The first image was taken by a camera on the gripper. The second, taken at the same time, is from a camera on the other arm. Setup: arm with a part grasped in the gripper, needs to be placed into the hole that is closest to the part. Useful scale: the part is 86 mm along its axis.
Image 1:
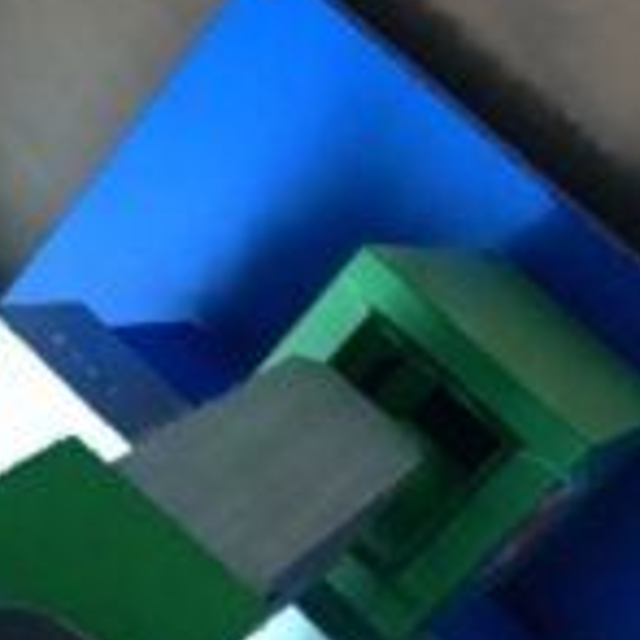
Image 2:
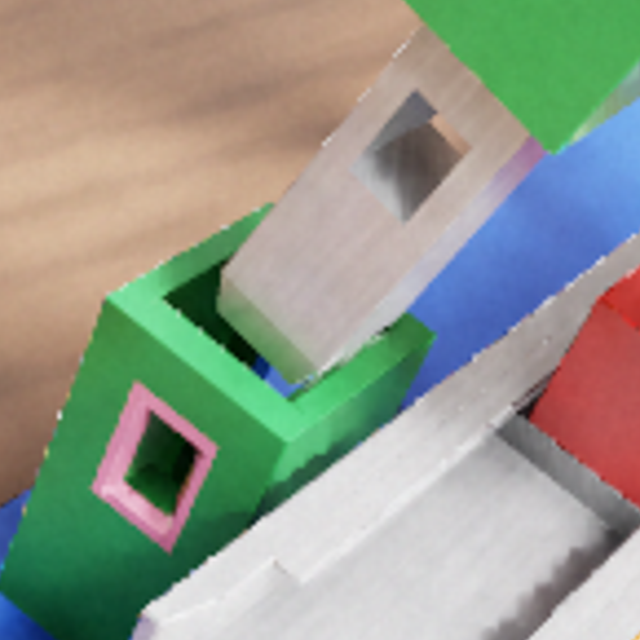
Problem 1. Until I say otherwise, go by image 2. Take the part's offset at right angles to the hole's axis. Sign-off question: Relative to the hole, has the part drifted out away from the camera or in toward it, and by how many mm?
In toward the camera, 3.3 mm
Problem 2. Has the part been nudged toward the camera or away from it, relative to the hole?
Toward it
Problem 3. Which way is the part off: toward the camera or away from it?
Toward the camera, 3.3 mm.
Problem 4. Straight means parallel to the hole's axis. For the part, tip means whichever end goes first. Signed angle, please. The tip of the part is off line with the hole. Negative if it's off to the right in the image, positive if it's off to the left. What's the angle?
11°
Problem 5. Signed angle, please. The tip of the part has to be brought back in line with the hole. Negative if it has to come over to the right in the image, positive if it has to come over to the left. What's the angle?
-11°
